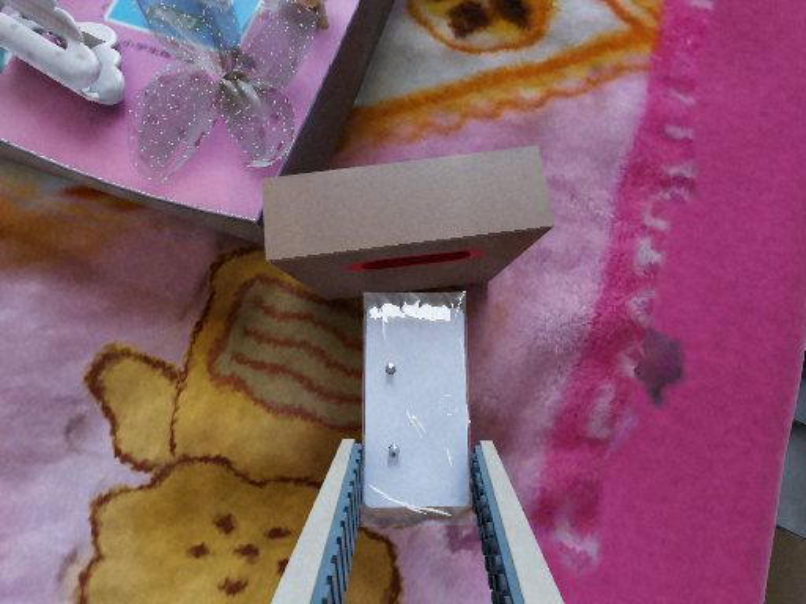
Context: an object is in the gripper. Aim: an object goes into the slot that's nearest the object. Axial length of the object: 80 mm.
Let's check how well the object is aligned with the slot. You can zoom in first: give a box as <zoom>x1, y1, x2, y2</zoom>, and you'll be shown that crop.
<zoom>150, 140, 600, 590</zoom>
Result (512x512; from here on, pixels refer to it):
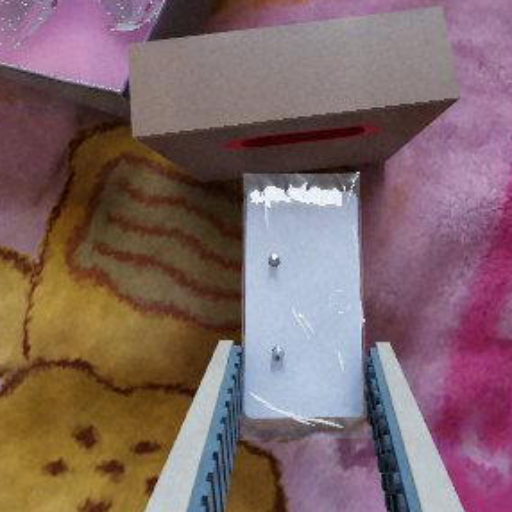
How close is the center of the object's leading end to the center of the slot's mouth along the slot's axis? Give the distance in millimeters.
11.3 mm
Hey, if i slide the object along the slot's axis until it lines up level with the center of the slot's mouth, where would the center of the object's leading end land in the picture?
(297, 139)
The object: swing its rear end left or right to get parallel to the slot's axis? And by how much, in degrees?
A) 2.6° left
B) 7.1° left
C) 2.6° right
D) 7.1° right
D
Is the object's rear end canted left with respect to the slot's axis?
yes
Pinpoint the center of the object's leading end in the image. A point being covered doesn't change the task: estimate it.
(301, 172)
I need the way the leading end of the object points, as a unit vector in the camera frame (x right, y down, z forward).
[0.00, -0.99, 0.14]
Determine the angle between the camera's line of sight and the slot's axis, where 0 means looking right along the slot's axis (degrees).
73.6
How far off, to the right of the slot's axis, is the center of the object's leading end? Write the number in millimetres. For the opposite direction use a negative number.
-2.2
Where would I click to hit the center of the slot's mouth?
(303, 137)
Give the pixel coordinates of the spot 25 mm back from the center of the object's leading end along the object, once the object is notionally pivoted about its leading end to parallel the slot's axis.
(311, 249)
